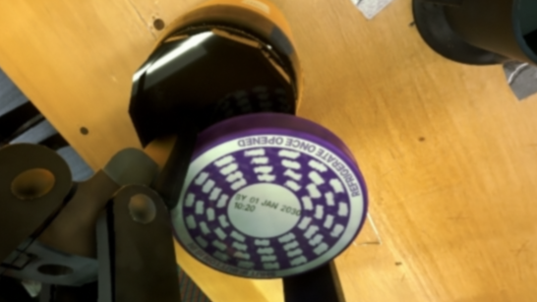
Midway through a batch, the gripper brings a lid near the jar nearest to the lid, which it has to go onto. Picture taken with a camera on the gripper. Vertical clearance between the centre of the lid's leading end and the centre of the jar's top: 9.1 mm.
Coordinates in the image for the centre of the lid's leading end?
(262, 196)

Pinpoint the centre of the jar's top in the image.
(209, 120)

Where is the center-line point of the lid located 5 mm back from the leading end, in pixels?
(263, 207)

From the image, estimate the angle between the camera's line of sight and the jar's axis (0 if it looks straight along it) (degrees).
30

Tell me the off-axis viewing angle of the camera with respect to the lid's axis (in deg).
43

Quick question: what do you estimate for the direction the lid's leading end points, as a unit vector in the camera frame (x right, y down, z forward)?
[0.04, -0.44, 0.90]

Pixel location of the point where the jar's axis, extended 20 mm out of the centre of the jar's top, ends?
(196, 151)

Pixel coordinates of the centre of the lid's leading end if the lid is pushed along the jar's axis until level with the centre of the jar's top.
(262, 180)

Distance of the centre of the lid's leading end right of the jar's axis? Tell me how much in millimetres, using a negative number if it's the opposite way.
23.2

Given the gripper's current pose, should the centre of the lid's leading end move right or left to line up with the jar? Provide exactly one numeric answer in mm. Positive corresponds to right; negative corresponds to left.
-23.2

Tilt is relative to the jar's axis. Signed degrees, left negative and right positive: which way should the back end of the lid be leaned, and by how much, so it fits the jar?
-7°

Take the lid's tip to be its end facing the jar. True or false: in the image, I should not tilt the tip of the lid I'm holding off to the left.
True

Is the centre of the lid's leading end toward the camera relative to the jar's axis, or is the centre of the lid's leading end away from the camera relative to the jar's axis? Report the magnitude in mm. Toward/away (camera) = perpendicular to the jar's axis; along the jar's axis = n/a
21.3 mm away

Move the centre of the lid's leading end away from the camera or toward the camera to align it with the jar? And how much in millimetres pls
21.3 mm toward
